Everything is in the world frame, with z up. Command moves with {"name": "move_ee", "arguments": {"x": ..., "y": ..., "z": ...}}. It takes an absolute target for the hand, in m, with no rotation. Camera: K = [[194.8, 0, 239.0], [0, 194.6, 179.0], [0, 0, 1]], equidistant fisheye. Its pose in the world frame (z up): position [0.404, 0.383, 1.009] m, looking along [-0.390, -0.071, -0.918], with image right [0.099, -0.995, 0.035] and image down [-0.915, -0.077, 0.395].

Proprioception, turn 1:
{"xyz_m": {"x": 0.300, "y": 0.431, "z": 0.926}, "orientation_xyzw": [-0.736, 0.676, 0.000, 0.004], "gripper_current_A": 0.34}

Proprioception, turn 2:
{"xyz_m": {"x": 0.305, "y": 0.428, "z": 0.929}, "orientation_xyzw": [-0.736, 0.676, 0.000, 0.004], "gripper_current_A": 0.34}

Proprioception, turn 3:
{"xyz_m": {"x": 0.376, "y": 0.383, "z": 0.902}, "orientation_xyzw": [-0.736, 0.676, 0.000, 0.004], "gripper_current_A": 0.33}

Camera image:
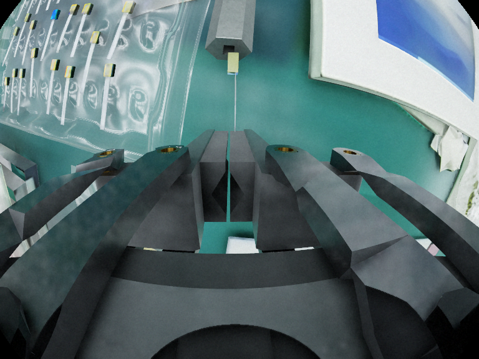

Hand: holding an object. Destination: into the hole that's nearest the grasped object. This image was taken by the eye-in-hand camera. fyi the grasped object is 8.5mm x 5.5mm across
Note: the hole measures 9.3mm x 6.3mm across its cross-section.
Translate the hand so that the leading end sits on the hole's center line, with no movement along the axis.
{"name": "move_ee", "arguments": {"x": 0.377, "y": 0.386, "z": 0.903}}
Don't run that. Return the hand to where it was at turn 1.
{"name": "move_ee", "arguments": {"x": 0.300, "y": 0.431, "z": 0.926}}
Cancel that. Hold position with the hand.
{"name": "move_ee", "arguments": {"x": 0.376, "y": 0.383, "z": 0.902}}
